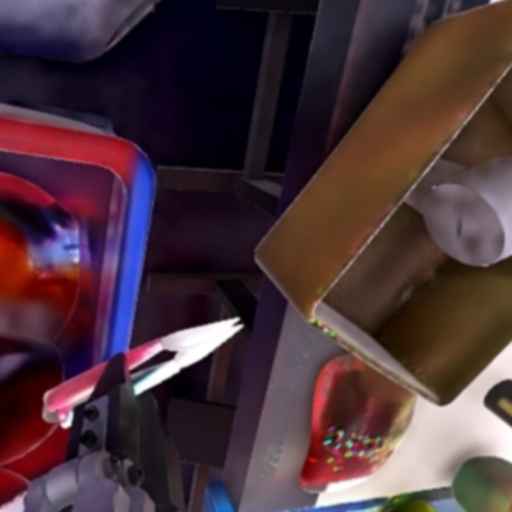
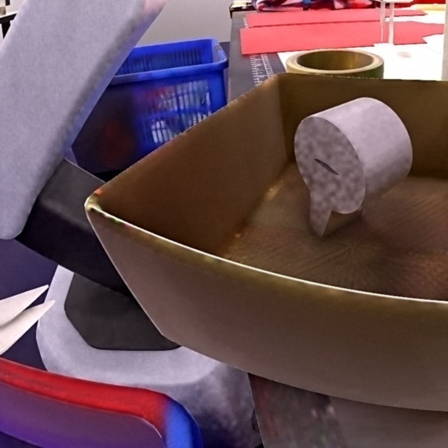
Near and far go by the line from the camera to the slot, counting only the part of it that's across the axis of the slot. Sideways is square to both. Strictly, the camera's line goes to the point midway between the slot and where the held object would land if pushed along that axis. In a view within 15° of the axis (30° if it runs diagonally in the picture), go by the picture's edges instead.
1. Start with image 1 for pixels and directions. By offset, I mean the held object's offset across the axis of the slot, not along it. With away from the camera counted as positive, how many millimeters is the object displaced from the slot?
2 mm
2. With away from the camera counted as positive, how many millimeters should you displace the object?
-2 mm
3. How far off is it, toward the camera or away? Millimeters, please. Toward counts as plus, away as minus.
-2 mm
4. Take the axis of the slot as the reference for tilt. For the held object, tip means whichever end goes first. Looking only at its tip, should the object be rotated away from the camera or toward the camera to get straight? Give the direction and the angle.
Away from the camera, 10.3°
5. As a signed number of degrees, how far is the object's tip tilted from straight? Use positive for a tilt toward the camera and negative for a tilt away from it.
+10.3°
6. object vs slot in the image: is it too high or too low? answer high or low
high
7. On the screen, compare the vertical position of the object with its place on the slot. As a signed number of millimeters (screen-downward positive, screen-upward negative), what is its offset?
-3 mm
